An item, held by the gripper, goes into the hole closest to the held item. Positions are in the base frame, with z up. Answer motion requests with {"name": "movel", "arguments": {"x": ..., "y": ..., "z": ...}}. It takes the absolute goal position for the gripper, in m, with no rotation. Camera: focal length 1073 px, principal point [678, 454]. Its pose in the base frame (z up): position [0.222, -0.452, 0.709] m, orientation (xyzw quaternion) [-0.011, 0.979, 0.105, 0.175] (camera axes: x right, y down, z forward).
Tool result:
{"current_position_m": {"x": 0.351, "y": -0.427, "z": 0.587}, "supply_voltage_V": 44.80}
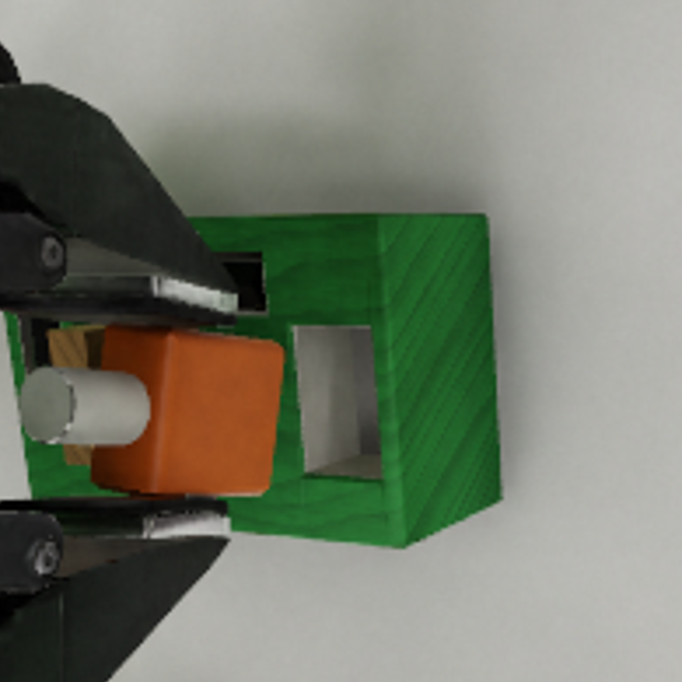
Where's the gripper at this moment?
{"x": 0.351, "y": -0.427, "z": 0.587}
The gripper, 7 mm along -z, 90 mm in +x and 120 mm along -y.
{"name": "movel", "arguments": {"x": 0.441, "y": -0.547, "z": 0.580}}
